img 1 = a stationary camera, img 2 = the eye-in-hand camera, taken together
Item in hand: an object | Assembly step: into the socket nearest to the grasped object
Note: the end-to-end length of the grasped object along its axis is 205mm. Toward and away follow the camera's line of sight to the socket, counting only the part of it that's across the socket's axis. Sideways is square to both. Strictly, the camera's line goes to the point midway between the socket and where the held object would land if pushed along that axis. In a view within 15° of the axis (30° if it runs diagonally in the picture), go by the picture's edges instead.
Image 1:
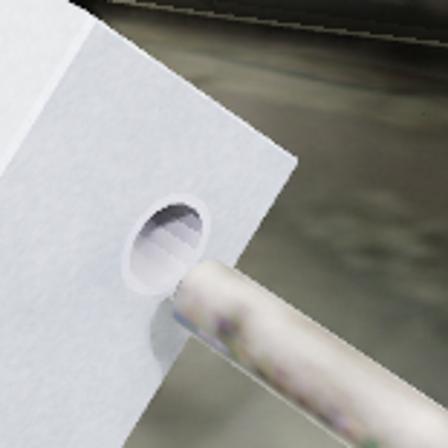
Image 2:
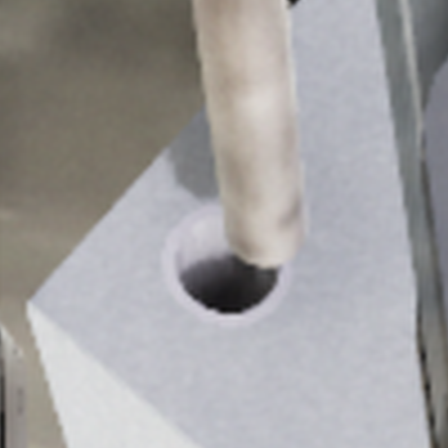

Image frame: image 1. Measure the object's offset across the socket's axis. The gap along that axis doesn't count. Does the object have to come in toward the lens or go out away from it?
out
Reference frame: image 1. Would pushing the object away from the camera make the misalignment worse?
No
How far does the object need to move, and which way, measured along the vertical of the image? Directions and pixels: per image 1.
2.0 mm toward the top
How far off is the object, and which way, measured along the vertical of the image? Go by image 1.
2.0 mm toward the bottom
